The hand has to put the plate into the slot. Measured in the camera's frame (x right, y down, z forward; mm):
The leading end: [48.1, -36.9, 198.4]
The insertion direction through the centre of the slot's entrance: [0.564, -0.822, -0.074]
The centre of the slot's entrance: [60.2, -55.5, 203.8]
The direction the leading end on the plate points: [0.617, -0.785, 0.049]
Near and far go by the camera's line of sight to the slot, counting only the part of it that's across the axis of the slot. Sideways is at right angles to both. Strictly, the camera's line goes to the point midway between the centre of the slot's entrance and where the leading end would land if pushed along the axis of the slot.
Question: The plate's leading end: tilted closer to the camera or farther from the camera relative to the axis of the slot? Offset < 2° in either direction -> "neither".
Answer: Farther
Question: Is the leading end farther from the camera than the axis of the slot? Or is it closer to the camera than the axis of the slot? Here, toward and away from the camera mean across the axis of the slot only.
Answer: Closer
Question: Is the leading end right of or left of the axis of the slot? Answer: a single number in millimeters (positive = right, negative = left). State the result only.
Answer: 1
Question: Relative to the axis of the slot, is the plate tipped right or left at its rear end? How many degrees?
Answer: 3° left
